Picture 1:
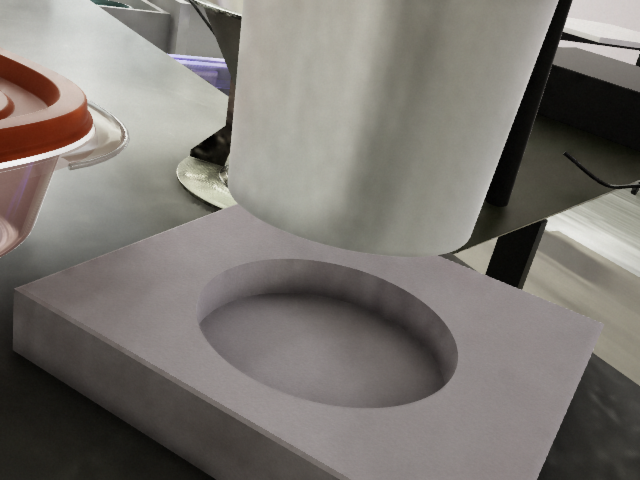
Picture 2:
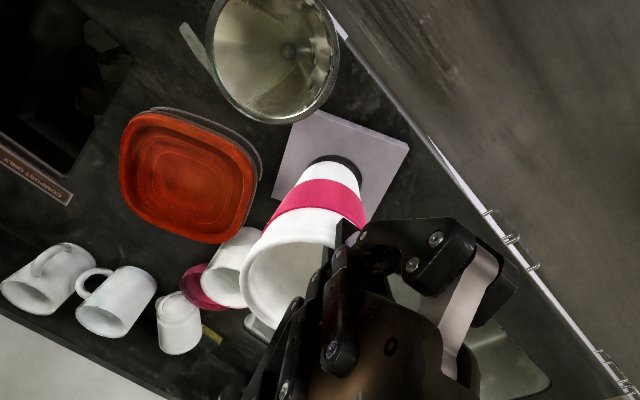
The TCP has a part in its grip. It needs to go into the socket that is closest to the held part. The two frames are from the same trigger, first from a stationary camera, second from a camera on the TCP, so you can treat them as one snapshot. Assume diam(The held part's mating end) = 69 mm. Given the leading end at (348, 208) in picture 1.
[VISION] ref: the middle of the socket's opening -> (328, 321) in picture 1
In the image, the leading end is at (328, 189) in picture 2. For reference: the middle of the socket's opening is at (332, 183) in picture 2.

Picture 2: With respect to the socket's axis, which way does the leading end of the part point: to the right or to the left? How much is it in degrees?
1 degree right
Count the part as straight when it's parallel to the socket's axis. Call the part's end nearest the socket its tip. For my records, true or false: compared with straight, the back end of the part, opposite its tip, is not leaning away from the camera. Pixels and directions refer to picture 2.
True
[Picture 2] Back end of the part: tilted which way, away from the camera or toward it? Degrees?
Toward the camera, 4°
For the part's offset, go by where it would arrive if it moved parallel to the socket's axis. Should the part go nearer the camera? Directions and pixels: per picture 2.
No
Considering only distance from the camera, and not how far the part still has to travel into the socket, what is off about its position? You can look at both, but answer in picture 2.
It is too close to the camera
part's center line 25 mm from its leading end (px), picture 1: (368, 120)
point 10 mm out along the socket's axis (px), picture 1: (336, 291)
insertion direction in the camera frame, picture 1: [-0.20, 0.89, 0.41]
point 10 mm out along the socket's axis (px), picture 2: (331, 186)
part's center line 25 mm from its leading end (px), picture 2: (326, 198)
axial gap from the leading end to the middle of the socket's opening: 31.3 mm
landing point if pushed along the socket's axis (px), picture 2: (330, 176)
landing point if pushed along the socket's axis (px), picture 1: (325, 305)
